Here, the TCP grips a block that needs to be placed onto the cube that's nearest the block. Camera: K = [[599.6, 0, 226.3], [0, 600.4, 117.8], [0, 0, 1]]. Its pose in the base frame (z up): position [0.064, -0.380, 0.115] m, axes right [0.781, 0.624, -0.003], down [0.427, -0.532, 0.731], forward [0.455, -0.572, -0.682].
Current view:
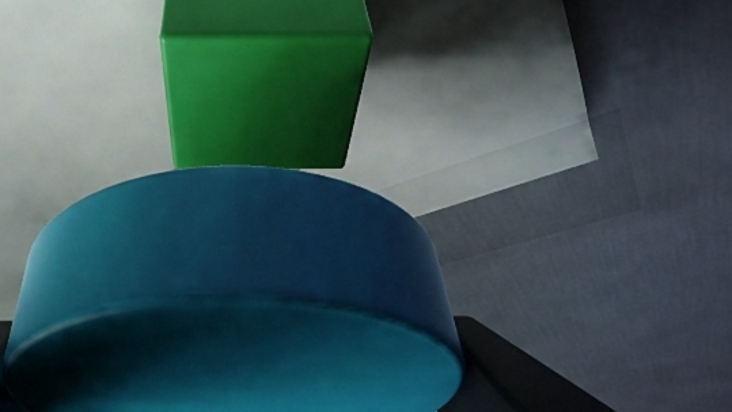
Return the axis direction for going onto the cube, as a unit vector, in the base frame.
[0.00, 0.00, -1.00]
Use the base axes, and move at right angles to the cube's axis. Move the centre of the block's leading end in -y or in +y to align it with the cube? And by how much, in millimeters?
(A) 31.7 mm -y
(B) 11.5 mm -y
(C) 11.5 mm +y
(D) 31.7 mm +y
C
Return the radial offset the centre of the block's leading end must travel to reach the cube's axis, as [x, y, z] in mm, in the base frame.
[-3.8, 11.5, 0.0]
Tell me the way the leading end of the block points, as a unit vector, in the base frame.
[-0.02, 0.01, -1.00]
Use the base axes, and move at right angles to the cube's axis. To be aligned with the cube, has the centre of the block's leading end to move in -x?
yes
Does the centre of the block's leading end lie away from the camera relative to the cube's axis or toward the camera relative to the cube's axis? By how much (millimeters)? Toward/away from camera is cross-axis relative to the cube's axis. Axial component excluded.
away, 11.2 mm
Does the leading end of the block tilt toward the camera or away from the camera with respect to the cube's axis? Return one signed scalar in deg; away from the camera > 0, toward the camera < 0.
-1
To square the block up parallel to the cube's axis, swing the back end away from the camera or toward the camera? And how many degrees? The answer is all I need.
toward, 1 deg
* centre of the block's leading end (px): [232, 282]
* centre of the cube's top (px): [262, 111]
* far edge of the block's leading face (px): [237, 355]
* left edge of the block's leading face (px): [37, 286]
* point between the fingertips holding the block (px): [241, 336]
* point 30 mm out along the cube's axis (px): [273, 318]
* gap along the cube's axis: 19.9 mm
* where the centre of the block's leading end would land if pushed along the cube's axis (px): [231, 163]
